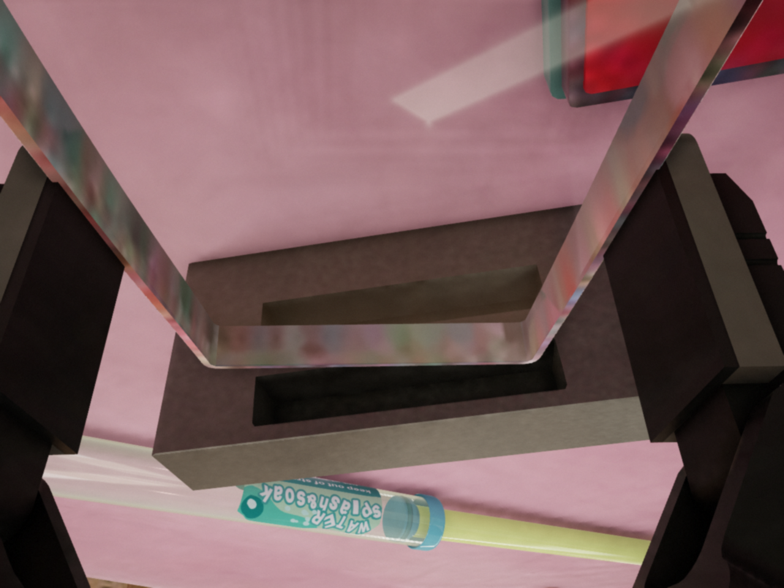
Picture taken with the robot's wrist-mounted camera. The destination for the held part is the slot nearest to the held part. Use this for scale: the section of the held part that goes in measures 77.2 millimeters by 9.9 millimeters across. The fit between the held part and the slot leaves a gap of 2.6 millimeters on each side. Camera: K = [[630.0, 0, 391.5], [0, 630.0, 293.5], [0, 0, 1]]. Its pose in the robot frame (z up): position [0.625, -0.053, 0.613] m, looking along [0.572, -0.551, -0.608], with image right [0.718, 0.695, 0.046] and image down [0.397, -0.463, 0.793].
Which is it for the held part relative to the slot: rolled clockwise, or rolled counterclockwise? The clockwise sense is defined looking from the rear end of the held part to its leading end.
clockwise

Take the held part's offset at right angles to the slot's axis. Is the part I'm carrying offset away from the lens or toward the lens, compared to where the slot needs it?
It's offset toward the lens.

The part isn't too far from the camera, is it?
No, it isn't.

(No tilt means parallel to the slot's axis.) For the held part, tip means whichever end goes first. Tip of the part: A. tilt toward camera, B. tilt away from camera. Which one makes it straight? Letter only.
A

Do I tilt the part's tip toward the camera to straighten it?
Yes.

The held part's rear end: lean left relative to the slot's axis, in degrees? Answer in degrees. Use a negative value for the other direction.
-8

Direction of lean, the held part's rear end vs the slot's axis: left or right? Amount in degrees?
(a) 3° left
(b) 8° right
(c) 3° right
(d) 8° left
b

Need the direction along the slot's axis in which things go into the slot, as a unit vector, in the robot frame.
[0.80, -0.59, 0.00]

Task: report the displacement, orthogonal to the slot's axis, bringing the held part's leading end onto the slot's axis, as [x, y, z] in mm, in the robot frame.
[2.4, 3.3, -3.1]
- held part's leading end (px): (371, 347)
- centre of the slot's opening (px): (403, 382)
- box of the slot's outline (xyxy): [250, 338, 567, 426]
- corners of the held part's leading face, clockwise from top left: (210, 329), (529, 326), (534, 365), (205, 370)
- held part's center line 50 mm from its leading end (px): (375, 235)
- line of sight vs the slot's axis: 30°
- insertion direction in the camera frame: [0.16, 0.59, 0.79]
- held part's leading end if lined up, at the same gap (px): (388, 334)
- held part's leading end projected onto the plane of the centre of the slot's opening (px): (388, 394)
